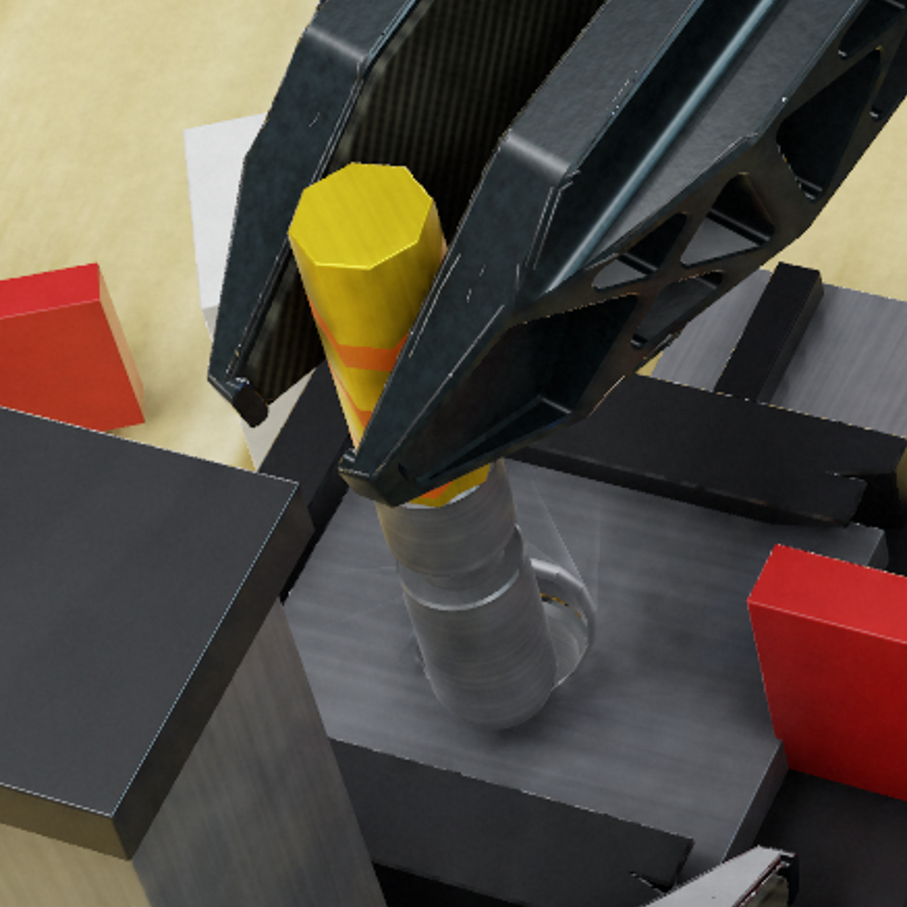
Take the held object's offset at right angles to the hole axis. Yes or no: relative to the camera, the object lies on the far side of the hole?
No
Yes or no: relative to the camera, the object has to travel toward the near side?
No
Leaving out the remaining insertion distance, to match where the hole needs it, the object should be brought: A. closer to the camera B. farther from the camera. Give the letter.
B
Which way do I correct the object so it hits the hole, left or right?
right
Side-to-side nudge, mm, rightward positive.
2 mm
